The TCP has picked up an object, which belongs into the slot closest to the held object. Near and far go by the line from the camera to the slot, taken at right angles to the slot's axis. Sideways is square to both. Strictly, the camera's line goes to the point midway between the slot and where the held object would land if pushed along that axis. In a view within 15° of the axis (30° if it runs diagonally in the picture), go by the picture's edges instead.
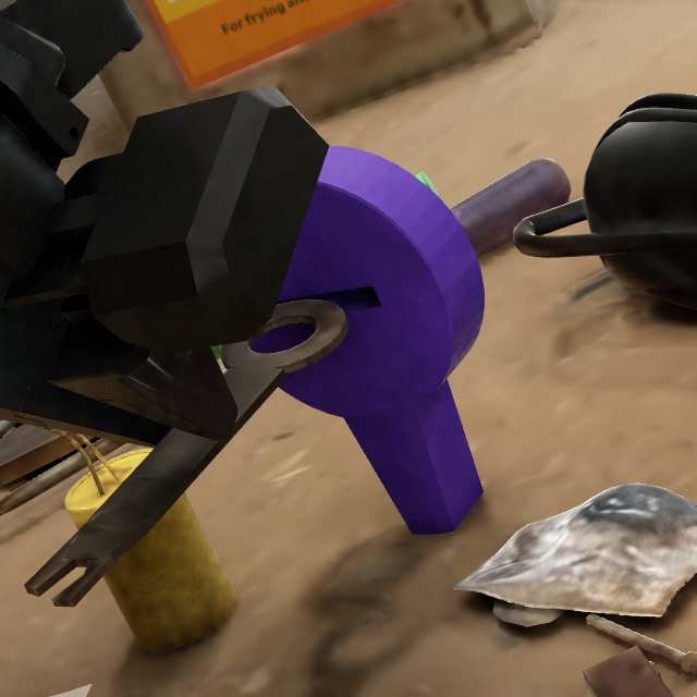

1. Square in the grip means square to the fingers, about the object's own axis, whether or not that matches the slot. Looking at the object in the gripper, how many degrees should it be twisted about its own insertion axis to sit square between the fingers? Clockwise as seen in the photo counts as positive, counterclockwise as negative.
-10°
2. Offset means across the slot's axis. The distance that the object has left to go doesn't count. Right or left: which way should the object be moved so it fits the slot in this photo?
right
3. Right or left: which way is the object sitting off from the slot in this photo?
left
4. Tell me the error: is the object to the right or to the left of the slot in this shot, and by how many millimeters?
To the left, 3 millimeters
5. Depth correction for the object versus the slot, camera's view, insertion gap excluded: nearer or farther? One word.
nearer
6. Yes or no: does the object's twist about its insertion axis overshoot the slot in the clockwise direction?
Yes
